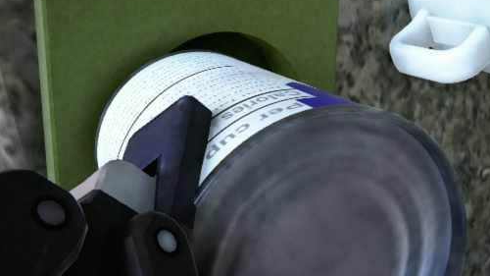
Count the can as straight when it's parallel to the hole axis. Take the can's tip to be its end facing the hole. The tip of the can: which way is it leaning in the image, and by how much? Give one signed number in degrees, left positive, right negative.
-2.3°
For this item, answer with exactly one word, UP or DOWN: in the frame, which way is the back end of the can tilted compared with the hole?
UP
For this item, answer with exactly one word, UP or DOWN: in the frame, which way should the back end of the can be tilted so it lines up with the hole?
DOWN
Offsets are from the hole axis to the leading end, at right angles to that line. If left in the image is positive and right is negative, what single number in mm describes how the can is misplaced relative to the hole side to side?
+14.6 mm
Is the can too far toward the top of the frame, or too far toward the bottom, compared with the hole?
Too far toward the bottom
